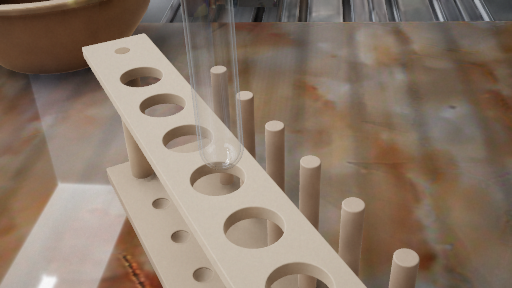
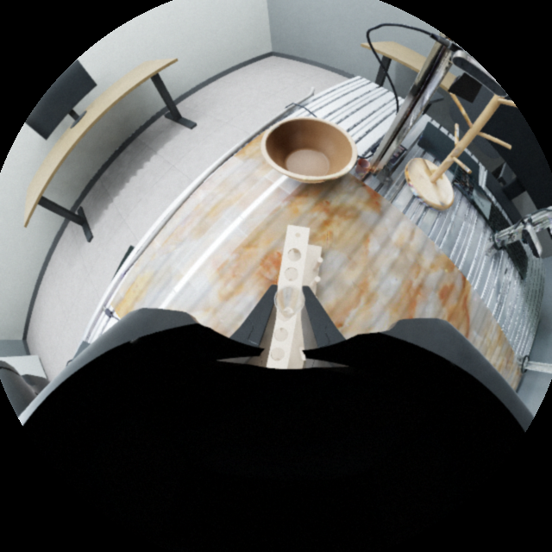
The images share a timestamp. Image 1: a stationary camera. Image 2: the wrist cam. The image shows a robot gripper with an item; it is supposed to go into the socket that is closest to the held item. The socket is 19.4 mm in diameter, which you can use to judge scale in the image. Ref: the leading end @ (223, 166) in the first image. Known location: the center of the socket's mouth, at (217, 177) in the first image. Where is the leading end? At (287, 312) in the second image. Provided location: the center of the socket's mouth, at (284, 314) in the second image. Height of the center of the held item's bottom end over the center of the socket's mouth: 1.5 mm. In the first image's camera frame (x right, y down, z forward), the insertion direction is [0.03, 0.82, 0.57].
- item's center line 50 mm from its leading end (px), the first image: (210, 35)
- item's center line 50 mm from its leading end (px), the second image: (288, 310)
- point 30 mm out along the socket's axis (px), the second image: (284, 315)
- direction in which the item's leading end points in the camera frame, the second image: [0.05, 0.22, 0.97]
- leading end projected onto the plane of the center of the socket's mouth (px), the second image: (287, 312)
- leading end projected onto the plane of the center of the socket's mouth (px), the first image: (223, 169)
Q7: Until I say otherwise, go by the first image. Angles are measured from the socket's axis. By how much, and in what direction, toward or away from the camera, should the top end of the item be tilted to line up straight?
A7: 3.1° toward the camera
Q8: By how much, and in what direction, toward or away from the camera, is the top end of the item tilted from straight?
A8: 3.1° away from the camera
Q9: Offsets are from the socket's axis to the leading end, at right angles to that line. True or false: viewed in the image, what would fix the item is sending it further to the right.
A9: False
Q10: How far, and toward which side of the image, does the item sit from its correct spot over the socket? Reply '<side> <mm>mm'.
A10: right 2mm
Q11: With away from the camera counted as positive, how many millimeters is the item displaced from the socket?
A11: 5 mm
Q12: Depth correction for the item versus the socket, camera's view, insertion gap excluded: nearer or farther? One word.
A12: nearer
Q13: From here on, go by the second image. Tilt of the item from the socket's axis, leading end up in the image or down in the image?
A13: down
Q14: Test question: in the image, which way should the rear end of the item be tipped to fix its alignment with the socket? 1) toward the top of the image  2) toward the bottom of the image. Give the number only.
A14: 2
